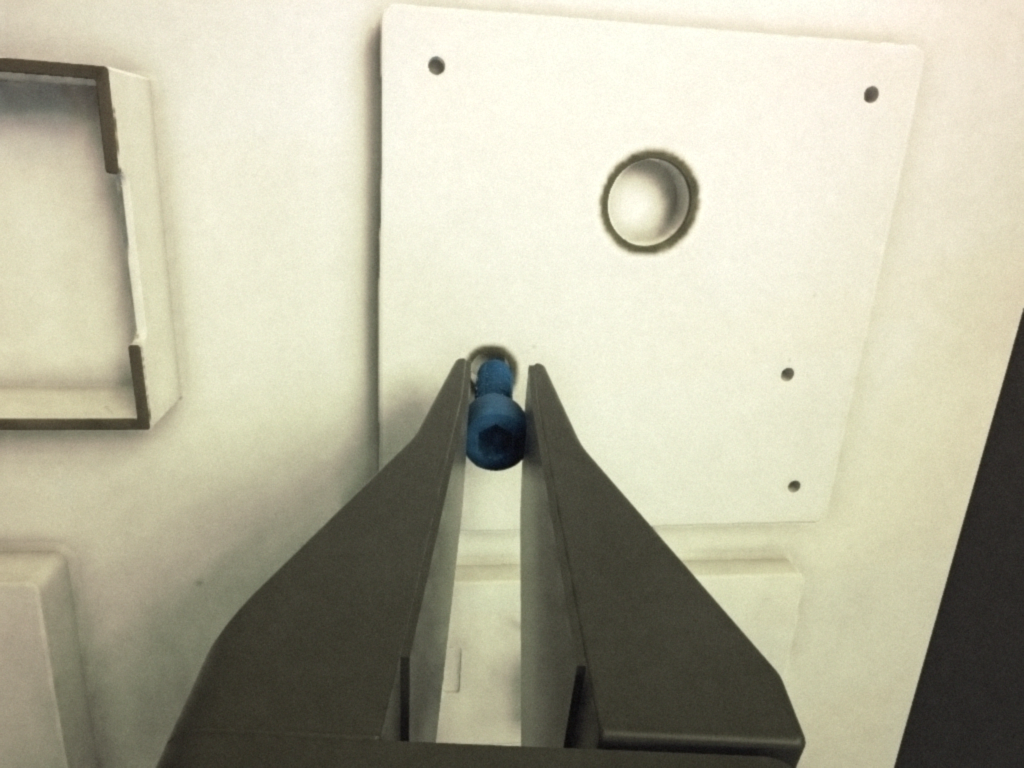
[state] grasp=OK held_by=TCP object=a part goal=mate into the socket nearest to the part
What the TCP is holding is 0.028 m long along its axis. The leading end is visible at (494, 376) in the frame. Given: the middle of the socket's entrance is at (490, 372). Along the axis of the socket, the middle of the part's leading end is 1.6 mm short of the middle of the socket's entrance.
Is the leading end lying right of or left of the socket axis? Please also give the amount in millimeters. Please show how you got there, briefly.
Leading end at (494, 376), socket at (490, 372)
Gap along the axis ≈ 1.6 mm
Pushed straight in, it lands at (494, 373)
Its miss has a component of 2.6 px right
Scale that way ≈ 4.55 px/mm
Offset = 2.6 / 4.55 = 0.6 mm
So: right, 0.6 mm

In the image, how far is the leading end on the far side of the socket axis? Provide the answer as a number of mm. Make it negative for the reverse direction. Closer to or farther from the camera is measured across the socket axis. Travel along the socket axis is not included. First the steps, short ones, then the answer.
Leading end at (494, 376), socket at (490, 372)
Gap along the axis ≈ 1.6 mm
Pushed straight in, it lands at (494, 373)
Its miss has a component of 2.4 px away from the camera
Scale that way ≈ 4.31 px/mm
Offset = 2.4 / 4.31 = 0.6 mm
So: 0.6

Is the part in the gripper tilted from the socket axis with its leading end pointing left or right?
right

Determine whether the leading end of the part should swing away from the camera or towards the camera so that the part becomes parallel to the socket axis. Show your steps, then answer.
Leading end at (494, 376)
20 mm back along its center line: (495, 422)
If it were straight, that would be at (506, 407)
The difference has a component of 10.2 px away from the camera
At about 4.82 px/mm, that's 10.2 / 4.82 = 2.1 mm
Its tail end leans asin(2.1 / 20) = 6° that way, so its leading end points towards the camera
So: away
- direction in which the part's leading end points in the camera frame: [-0.02, -0.46, 0.89]
